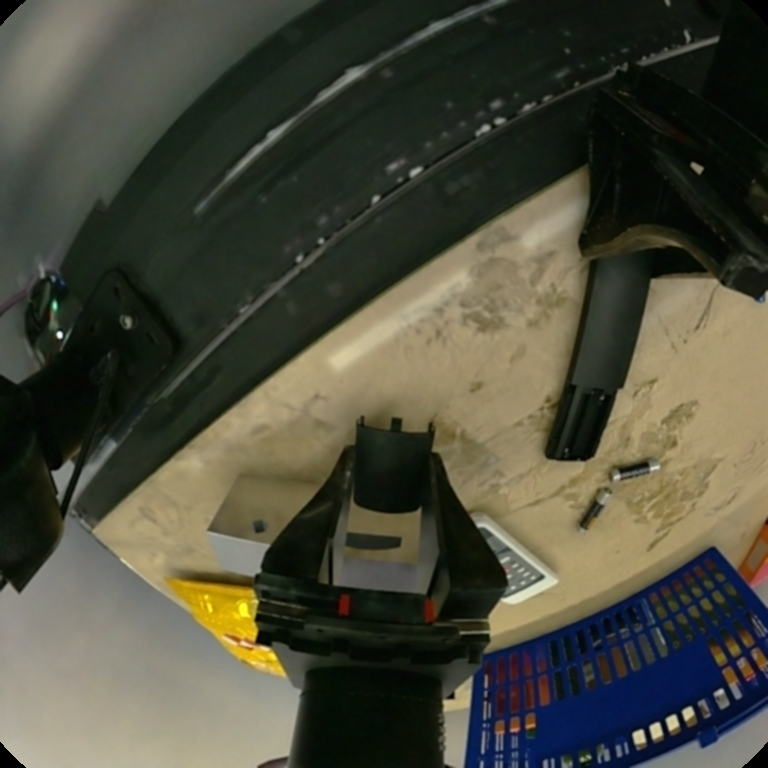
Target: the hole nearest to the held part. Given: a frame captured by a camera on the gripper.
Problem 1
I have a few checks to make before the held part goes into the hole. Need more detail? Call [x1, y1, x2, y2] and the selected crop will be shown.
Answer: [270, 350, 500, 580]
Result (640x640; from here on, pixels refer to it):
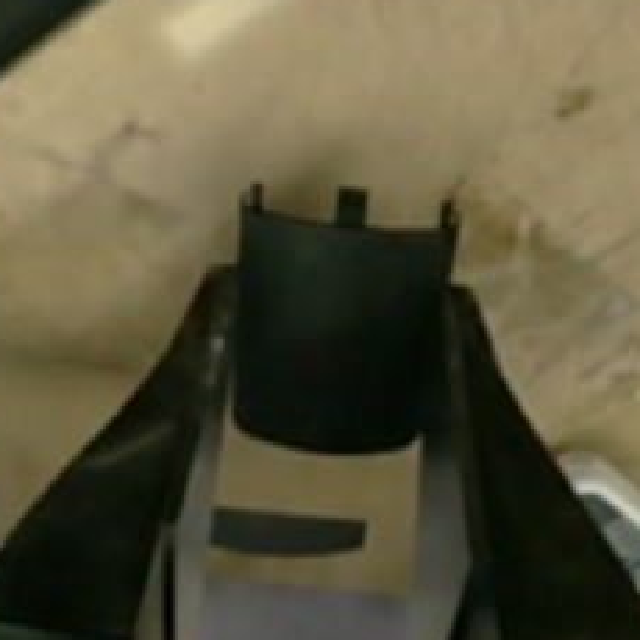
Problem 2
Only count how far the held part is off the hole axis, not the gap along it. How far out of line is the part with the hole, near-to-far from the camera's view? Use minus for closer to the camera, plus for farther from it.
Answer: +8 mm
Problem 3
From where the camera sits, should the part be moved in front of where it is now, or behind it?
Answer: in front
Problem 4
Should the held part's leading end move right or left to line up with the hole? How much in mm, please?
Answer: left, 10 mm
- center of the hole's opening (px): (265, 533)
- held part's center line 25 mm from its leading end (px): (334, 353)
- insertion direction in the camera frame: [-0.06, 0.90, 0.43]
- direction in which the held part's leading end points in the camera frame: [-0.08, 0.89, 0.45]
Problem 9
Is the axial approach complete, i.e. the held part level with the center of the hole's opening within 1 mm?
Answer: no
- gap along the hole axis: 20 mm
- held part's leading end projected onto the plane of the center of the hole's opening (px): (316, 508)
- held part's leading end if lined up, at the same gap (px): (268, 469)
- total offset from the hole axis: 13 mm
